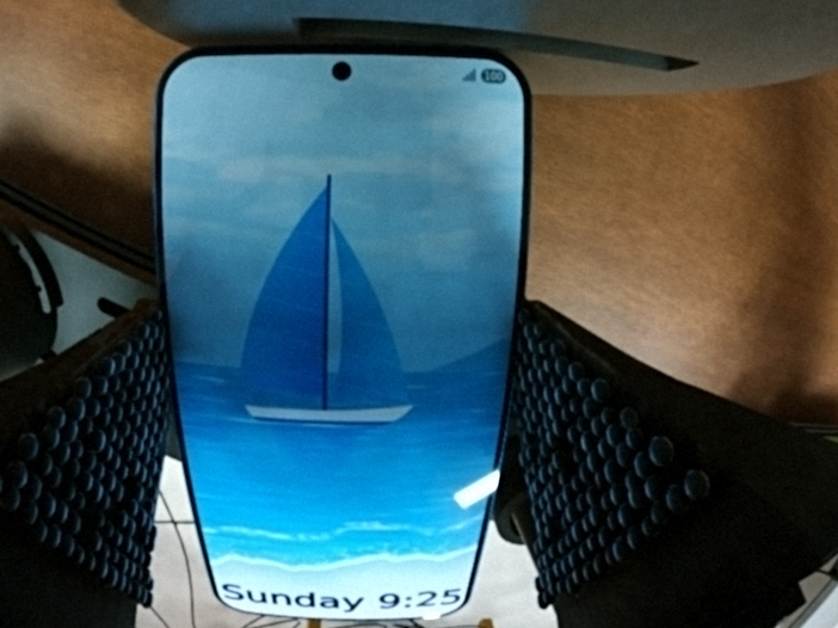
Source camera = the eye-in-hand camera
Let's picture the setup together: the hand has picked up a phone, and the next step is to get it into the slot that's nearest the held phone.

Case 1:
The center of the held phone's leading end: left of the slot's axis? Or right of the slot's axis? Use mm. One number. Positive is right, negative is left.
-32.4
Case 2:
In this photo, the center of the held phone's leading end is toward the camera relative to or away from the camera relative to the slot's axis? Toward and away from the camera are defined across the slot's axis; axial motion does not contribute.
Away
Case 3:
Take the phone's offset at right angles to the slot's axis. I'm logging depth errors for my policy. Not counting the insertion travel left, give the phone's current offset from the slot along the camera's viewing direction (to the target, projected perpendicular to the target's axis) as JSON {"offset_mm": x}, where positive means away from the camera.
{"offset_mm": 5.5}
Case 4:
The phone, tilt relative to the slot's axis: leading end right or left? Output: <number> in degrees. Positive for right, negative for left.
-1
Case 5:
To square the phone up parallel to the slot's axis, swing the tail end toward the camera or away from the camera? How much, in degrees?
1 deg away
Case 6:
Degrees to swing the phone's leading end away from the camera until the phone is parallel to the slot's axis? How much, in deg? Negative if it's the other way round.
-1
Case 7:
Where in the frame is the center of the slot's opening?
(517, 41)
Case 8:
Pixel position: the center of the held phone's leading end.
(348, 45)
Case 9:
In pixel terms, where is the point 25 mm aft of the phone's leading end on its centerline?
(344, 171)
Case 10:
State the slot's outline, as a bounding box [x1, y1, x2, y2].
[290, 17, 704, 72]
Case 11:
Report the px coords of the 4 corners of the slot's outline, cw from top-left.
(290, 17), (704, 63), (669, 72), (299, 36)
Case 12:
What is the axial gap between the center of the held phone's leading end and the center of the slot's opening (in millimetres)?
0.7
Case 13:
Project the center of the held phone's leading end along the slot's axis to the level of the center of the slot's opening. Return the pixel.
(348, 42)
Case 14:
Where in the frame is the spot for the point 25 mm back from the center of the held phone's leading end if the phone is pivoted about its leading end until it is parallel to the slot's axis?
(342, 170)
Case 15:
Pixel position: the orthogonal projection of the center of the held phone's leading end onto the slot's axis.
(517, 45)
